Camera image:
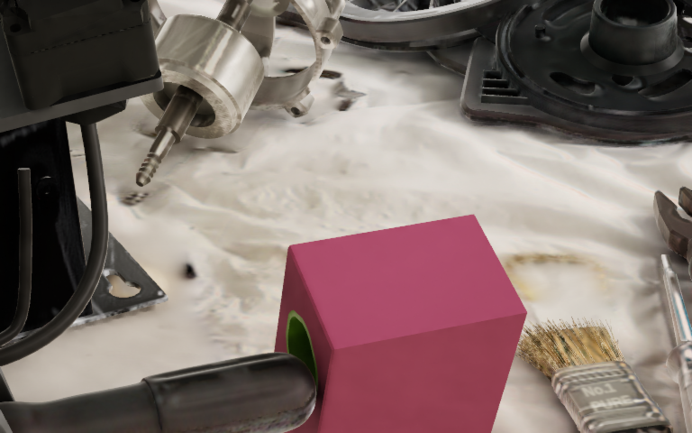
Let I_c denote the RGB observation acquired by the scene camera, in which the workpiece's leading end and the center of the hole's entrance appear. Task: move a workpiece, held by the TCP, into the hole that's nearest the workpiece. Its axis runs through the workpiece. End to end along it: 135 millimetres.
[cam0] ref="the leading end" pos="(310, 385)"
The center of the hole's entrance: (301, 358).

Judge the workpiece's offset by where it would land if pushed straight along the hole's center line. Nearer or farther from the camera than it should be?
nearer
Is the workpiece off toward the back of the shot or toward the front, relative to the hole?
Toward the front
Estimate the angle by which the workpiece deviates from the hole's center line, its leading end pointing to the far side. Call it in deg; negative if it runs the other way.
3
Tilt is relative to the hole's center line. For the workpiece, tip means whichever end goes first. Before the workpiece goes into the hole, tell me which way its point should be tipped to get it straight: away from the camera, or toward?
Toward
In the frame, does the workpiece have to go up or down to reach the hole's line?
It has to go up in the frame.
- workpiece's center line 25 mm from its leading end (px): (217, 404)
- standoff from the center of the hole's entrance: 1 mm
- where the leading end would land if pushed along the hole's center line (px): (315, 384)
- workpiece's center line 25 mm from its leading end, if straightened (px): (215, 404)
